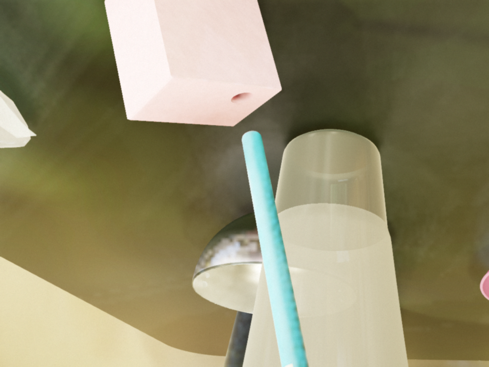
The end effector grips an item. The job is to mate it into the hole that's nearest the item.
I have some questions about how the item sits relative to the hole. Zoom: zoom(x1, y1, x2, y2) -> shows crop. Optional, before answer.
zoom(140, 60, 290, 210)
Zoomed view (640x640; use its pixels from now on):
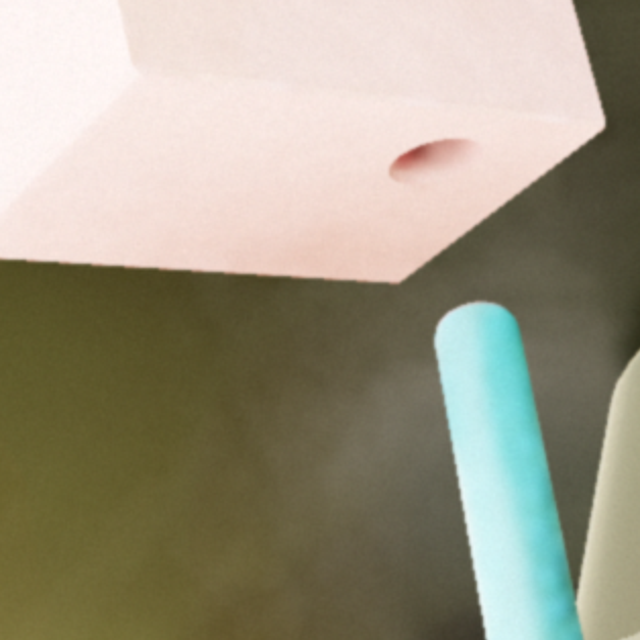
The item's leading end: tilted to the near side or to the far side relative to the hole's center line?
far side
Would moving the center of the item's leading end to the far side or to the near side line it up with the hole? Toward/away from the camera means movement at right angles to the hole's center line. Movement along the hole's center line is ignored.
far side
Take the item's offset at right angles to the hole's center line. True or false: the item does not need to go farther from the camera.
False
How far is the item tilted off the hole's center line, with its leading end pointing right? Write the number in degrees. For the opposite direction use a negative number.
3
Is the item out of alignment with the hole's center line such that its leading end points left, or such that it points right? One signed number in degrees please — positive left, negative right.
-3
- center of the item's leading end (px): [475, 327]
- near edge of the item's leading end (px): [468, 297]
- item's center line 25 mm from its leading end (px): [518, 551]
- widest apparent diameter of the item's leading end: 85 px
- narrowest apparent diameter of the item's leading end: 59 px
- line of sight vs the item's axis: 46°
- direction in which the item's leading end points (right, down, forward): [-0.13, -0.76, 0.64]
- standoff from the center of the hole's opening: 17 mm
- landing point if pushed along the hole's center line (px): [429, 147]
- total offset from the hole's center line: 3 mm
